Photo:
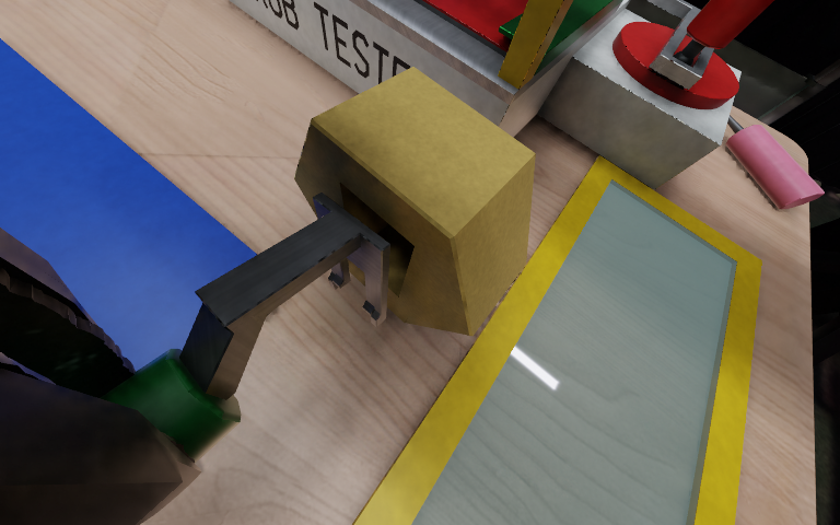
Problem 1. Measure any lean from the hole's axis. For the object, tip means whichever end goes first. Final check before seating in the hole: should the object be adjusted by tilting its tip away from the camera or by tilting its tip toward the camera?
It should be adjusted by tilting its tip 7° toward the camera.

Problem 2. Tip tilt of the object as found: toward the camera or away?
As found, the tip is tilted 7° away from the camera.

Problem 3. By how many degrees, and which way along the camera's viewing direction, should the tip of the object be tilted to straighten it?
7° toward the camera

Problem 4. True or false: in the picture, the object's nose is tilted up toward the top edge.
False

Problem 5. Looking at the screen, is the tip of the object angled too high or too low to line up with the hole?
Too low

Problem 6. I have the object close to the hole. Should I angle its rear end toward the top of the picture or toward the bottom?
Bottom

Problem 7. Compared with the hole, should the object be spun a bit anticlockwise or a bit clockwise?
clockwise

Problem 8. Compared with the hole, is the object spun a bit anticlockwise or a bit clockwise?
anticlockwise

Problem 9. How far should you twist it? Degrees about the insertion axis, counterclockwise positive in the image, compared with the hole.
-9
